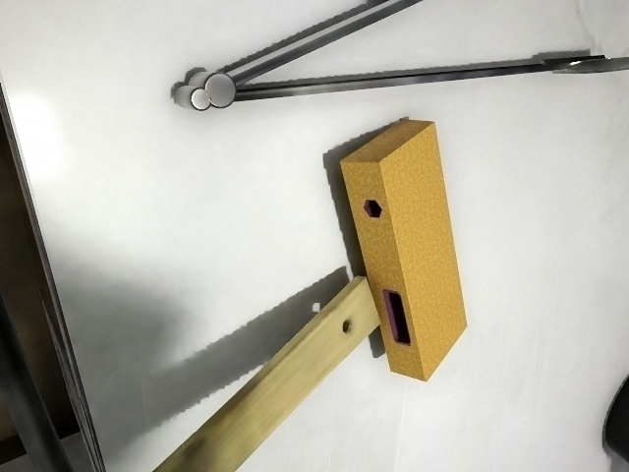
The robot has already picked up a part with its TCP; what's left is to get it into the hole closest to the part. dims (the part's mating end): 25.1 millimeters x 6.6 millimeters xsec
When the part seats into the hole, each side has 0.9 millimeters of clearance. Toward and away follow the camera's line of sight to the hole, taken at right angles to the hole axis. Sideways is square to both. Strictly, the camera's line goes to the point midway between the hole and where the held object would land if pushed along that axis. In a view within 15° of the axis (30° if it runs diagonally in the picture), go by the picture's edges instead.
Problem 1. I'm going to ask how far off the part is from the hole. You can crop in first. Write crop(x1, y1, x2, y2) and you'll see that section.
crop(180, 172, 480, 472)
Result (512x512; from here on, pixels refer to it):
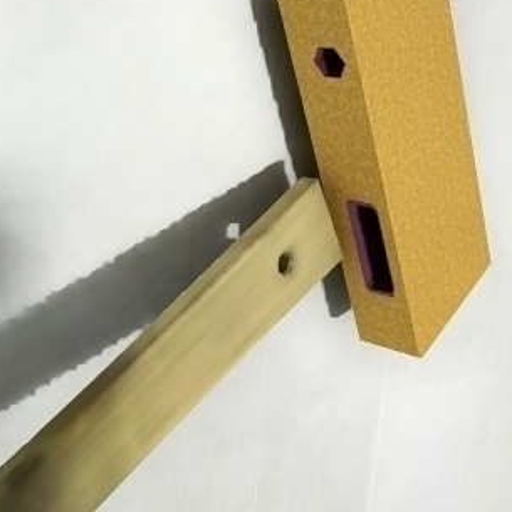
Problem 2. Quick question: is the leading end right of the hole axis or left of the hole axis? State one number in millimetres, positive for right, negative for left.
-14.2
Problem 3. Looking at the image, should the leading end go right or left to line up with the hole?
right
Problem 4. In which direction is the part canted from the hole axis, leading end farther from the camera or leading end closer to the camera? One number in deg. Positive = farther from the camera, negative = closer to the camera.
-1
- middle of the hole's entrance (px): [371, 249]
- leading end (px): [324, 217]
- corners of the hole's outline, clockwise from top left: [347, 203], [375, 208], [394, 294], [367, 287]
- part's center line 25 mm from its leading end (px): [266, 274]
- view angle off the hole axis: 50°
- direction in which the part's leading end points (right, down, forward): [0.62, -0.48, 0.62]
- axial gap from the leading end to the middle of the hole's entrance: 2.1 mm
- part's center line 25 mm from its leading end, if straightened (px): [267, 274]
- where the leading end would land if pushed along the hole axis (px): [328, 212]
